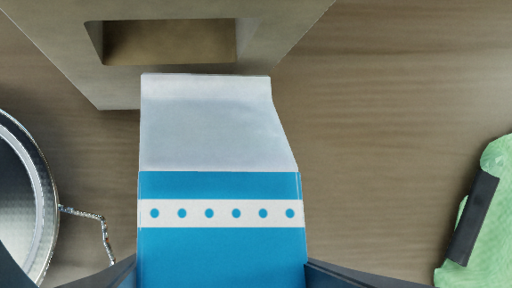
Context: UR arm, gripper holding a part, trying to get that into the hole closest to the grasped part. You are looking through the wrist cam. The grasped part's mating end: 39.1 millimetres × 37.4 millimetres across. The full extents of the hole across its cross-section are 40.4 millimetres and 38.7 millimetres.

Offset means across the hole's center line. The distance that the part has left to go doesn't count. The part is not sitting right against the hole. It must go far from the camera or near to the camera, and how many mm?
Near to the camera, by 17.2 mm.
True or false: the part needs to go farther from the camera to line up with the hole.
False
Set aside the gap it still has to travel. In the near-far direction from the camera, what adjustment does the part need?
Move it nearer the camera.
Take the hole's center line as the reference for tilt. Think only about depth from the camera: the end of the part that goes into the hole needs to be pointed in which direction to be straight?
Toward the camera
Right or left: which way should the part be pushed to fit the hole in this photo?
It should be pushed to the left.
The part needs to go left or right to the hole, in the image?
Left
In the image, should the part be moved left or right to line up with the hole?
Left
